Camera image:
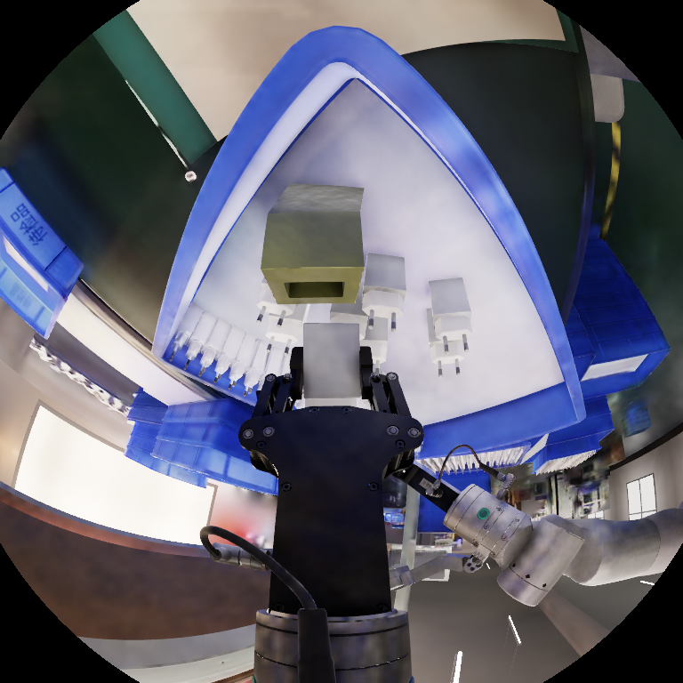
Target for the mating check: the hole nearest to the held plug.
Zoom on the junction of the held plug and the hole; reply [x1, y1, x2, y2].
[230, 250, 410, 430]
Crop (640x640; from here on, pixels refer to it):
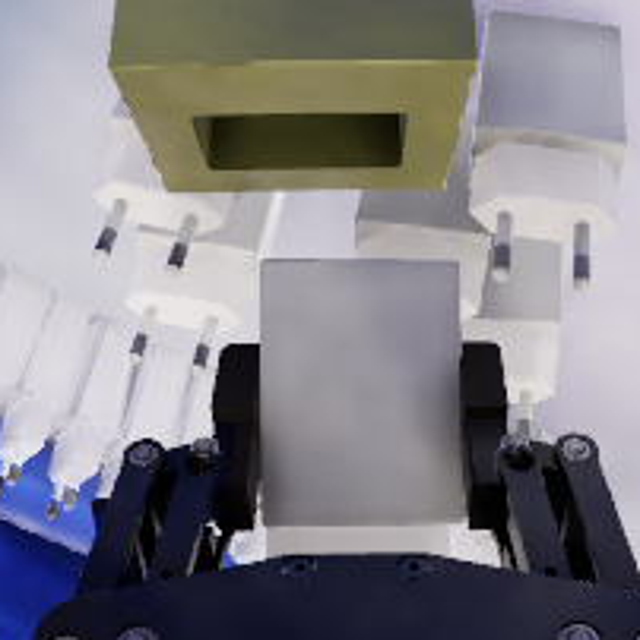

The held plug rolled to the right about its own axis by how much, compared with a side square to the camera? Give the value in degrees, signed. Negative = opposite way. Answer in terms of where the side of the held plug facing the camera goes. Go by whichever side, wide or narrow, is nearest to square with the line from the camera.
6

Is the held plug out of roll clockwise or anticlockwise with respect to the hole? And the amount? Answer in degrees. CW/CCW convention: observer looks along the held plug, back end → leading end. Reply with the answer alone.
5° clockwise

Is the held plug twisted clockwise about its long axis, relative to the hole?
yes

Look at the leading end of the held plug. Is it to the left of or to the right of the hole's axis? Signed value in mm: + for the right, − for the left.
10.6

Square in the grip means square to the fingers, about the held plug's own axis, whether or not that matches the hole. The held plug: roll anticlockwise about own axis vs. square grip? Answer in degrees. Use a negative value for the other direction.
-8

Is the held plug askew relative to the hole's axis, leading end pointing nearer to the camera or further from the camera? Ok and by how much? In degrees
7° nearer

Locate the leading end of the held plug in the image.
x=355, y=268

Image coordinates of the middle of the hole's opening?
x=301, y=142

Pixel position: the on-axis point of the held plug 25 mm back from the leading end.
x=356, y=397

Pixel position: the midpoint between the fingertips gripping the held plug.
x=361, y=394

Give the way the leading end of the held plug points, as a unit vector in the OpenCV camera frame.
[-0.01, -0.99, 0.11]

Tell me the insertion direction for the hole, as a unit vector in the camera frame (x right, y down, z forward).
[-0.02, -0.97, 0.23]

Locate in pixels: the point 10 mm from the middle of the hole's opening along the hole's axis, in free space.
x=301, y=188

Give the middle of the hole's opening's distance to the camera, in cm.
19.8 cm

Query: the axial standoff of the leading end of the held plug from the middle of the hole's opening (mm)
26.9

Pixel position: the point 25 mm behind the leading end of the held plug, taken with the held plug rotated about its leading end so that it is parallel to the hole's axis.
x=357, y=396

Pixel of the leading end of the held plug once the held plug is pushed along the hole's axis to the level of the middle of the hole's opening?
x=354, y=141
